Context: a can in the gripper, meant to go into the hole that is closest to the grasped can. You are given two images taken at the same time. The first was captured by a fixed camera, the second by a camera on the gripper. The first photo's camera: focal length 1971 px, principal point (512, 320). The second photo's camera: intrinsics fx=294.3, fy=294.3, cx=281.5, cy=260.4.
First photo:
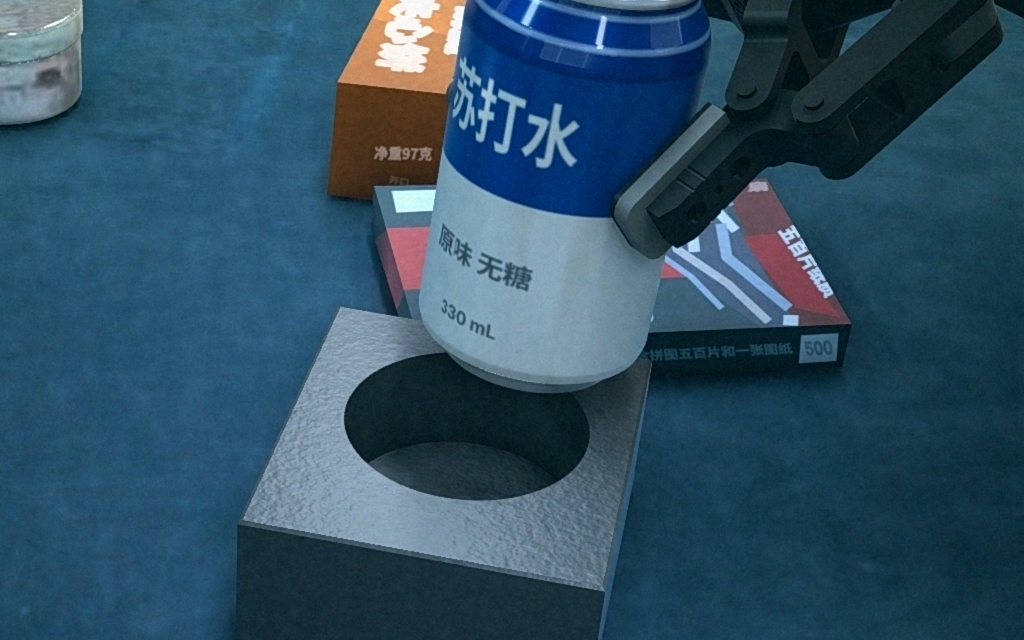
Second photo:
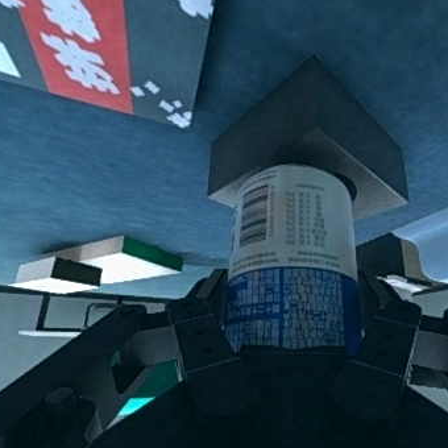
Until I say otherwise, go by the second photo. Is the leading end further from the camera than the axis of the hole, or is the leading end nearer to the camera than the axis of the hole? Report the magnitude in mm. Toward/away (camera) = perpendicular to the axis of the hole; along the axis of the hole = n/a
26 mm nearer
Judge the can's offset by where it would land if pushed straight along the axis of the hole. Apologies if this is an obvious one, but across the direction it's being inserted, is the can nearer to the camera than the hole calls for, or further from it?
nearer
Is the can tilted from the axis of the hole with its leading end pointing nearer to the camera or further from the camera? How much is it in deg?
6° further
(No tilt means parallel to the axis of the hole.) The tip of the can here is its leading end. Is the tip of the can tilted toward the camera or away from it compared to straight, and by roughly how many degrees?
Away from the camera, 6°
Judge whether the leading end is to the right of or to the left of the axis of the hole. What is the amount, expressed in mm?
8 mm left
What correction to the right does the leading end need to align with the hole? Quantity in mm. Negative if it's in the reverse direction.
+8
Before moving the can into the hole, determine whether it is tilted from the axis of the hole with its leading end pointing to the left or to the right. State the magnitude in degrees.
1° right
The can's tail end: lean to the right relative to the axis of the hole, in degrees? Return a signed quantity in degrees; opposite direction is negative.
-1
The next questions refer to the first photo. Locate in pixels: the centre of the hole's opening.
(467, 422)
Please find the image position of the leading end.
(527, 347)
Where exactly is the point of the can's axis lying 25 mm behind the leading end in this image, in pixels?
(542, 269)
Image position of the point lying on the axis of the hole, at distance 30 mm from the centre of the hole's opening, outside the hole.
(476, 331)
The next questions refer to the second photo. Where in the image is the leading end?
(292, 192)
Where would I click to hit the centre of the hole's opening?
(305, 197)
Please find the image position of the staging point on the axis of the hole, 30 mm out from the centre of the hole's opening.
(306, 240)
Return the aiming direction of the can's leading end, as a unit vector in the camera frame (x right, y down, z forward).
[0.02, -0.93, 0.38]
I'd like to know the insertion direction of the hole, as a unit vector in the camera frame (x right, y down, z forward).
[0.00, -0.96, 0.29]
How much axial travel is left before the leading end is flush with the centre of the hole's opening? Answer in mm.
11 mm
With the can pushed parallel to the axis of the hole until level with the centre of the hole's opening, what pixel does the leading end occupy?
(292, 175)
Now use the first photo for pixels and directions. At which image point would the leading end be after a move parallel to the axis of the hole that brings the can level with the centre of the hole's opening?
(523, 378)
